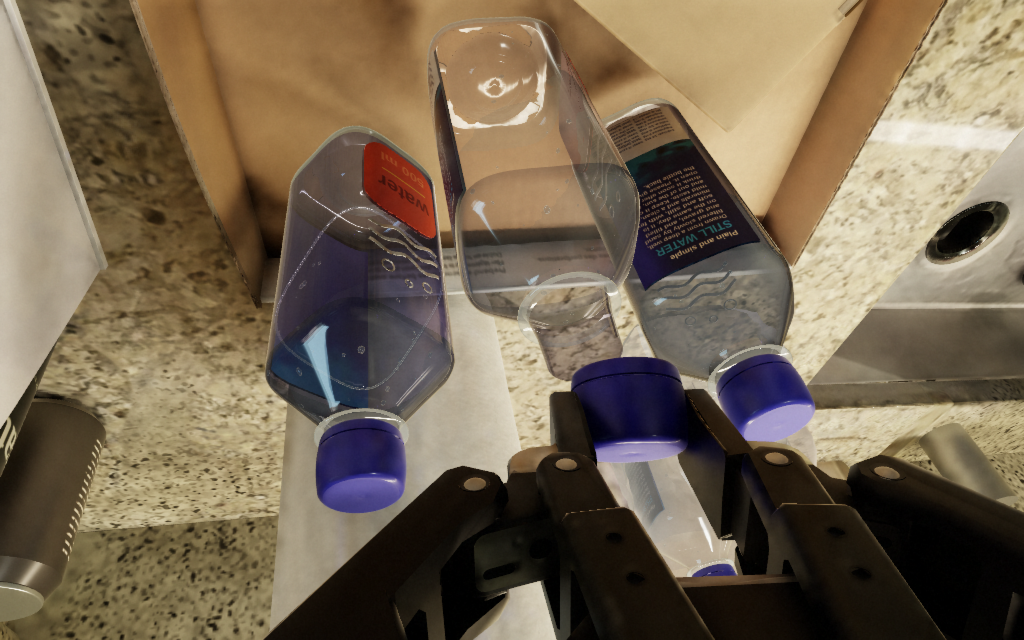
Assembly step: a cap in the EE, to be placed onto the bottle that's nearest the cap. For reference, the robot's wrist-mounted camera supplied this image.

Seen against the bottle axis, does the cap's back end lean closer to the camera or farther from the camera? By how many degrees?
15° farther
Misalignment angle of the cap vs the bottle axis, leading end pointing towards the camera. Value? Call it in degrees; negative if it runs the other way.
15
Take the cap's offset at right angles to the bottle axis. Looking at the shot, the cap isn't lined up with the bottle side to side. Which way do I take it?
Left
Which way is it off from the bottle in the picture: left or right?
Right
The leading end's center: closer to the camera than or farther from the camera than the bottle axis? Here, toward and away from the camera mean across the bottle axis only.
Closer
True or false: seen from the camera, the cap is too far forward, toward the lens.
True
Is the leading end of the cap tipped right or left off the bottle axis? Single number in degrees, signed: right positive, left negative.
14
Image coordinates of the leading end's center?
[624, 374]
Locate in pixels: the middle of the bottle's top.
[584, 357]
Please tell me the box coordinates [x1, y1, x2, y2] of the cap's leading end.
[571, 355, 678, 389]
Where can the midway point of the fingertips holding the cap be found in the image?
[625, 422]
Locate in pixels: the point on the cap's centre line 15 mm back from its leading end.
[629, 427]
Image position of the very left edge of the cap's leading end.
[571, 379]
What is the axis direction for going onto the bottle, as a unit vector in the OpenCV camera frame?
[-0.18, -0.73, 0.66]
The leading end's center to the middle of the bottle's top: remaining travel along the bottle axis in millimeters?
11.9 mm
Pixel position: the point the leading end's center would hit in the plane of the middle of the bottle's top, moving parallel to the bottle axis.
[611, 341]
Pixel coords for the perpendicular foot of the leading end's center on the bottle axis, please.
[595, 390]
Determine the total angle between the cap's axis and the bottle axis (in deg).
21
